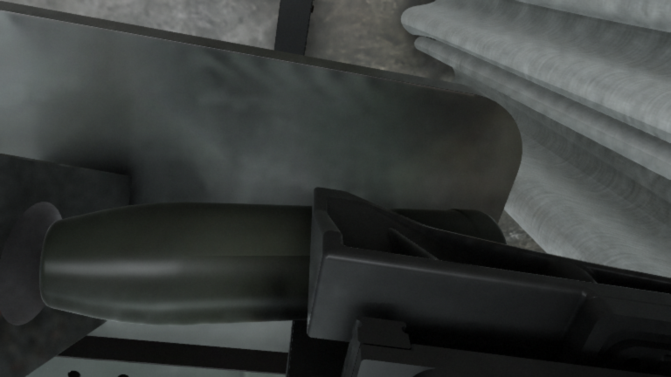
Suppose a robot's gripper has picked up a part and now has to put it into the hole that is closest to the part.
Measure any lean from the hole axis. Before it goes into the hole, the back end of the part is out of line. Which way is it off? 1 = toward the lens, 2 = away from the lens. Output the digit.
2
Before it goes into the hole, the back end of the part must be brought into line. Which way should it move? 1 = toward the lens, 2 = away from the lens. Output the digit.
1
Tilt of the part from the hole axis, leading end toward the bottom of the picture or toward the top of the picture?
down
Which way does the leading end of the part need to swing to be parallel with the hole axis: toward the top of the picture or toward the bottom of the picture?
up
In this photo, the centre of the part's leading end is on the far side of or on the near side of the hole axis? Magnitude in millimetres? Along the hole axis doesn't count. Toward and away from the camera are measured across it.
near side, 4 mm
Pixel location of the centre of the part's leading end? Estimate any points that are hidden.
[49, 263]
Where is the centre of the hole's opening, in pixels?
[35, 262]
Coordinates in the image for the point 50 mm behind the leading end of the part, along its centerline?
[224, 262]
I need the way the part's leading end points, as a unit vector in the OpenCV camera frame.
[-0.94, -0.05, -0.33]
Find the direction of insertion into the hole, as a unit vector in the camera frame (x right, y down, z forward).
[-0.99, -0.12, -0.11]
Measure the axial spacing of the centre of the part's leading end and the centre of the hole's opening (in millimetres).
6 mm
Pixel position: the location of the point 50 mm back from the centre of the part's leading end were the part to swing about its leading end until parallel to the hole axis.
[222, 280]
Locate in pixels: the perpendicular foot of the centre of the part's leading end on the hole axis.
[55, 264]
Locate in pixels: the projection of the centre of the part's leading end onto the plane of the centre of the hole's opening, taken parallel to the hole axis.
[27, 261]
